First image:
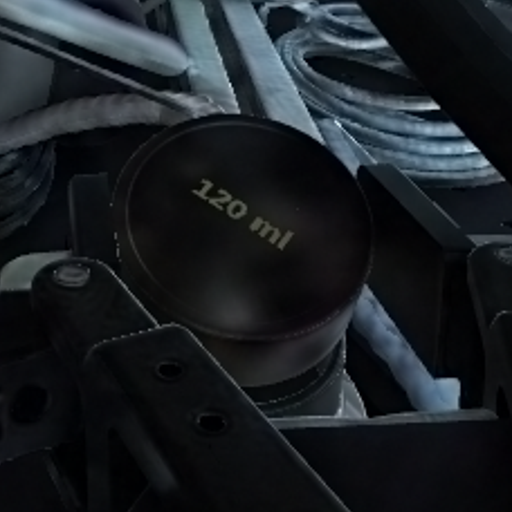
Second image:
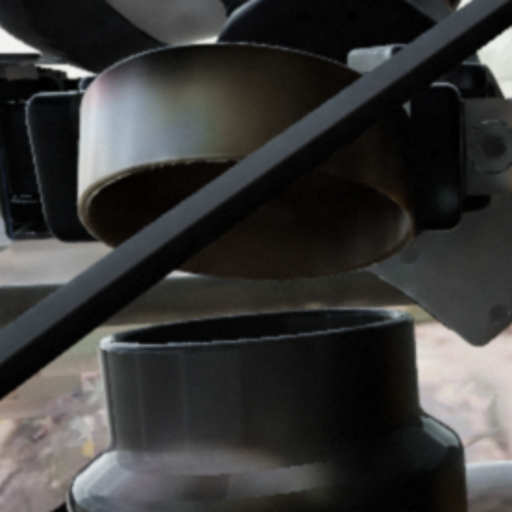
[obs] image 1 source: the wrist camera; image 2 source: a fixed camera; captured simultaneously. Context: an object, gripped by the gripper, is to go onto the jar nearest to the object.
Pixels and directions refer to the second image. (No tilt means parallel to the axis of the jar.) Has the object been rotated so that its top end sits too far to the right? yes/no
yes

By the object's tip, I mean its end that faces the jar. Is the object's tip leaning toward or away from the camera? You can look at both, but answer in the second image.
It's leaning toward the camera.

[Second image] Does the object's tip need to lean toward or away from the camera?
It needs to lean away from the camera.

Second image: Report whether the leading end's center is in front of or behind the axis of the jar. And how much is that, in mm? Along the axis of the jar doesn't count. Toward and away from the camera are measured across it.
0 mm
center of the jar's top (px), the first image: (229, 321)
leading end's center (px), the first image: (231, 262)
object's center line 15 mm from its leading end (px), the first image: (241, 217)
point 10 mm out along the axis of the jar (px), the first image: (231, 279)
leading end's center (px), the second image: (256, 229)
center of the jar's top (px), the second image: (262, 322)
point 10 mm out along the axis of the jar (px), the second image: (256, 256)
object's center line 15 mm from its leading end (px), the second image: (255, 137)
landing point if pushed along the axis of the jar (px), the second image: (264, 322)
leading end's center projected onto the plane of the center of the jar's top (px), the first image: (228, 321)
